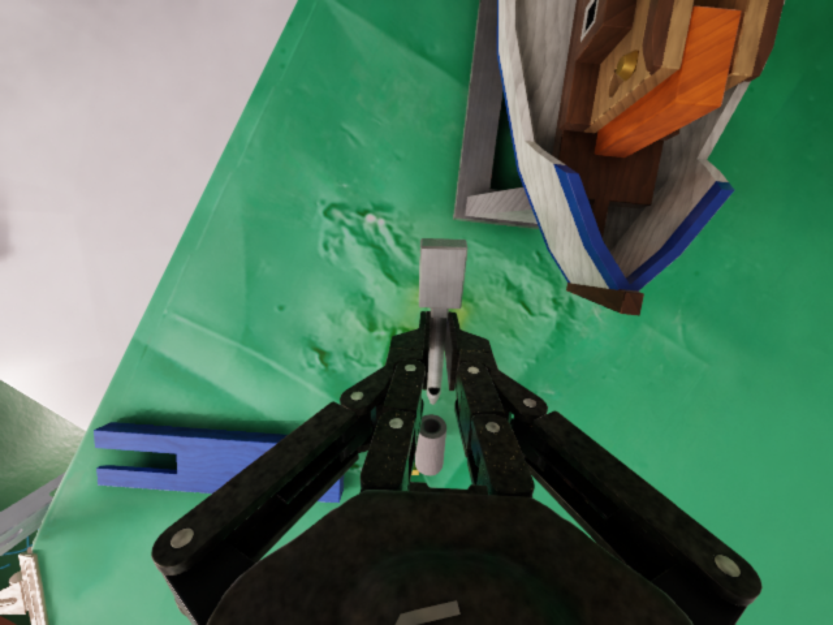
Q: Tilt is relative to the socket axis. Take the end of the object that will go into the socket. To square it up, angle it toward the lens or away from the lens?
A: Toward the lens
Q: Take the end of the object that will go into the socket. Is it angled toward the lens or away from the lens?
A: Away from the lens
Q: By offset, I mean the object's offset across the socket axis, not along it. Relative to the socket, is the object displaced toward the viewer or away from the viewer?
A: Away from the viewer
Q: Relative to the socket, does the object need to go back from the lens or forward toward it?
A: Forward toward the lens, 4.1 mm.
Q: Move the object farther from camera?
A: No
